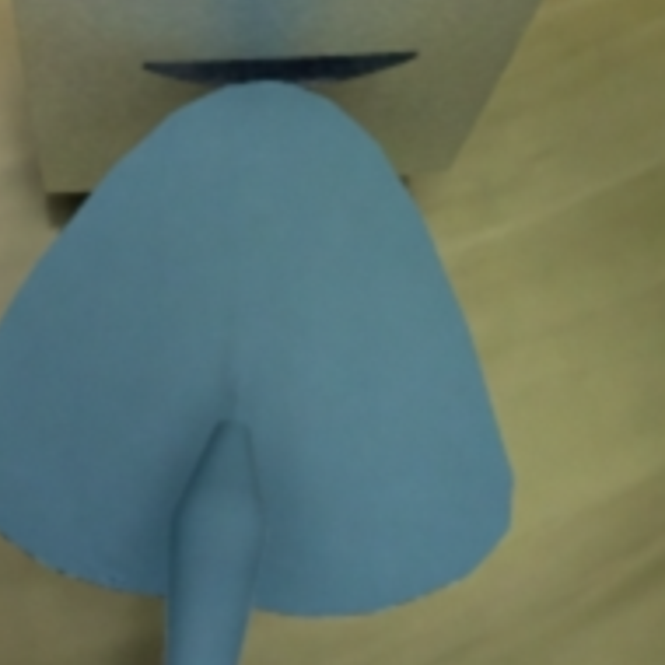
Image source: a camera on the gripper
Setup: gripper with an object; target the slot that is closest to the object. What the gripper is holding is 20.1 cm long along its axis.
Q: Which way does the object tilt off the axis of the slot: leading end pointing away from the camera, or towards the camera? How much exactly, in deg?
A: 13° away
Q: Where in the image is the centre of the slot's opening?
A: [281, 74]
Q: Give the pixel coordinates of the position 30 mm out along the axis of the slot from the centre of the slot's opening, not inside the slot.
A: [303, 233]
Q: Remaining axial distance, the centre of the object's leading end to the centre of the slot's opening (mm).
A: 2.0 mm
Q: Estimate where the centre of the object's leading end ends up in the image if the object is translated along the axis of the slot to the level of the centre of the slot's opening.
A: [278, 74]
